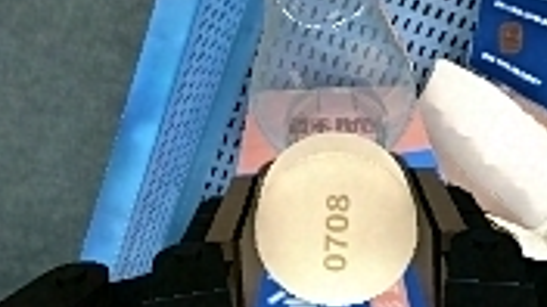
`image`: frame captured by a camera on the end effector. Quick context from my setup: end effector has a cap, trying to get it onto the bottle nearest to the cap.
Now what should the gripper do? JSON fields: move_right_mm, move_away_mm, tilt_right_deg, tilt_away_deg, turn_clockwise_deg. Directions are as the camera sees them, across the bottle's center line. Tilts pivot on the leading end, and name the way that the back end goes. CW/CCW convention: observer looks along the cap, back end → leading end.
{"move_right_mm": 2.1, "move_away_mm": 9.8, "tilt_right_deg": 0, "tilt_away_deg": 13, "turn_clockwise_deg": 0}
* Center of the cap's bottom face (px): [334, 200]
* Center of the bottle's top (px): [338, 150]
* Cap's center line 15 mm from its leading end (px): [336, 230]
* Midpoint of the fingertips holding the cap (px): [335, 219]
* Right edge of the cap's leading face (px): [408, 195]
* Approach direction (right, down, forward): [-0.03, -0.37, 0.93]
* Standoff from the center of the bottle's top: 37.0 mm
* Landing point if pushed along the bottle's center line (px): [329, 123]
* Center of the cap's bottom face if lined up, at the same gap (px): [345, 232]
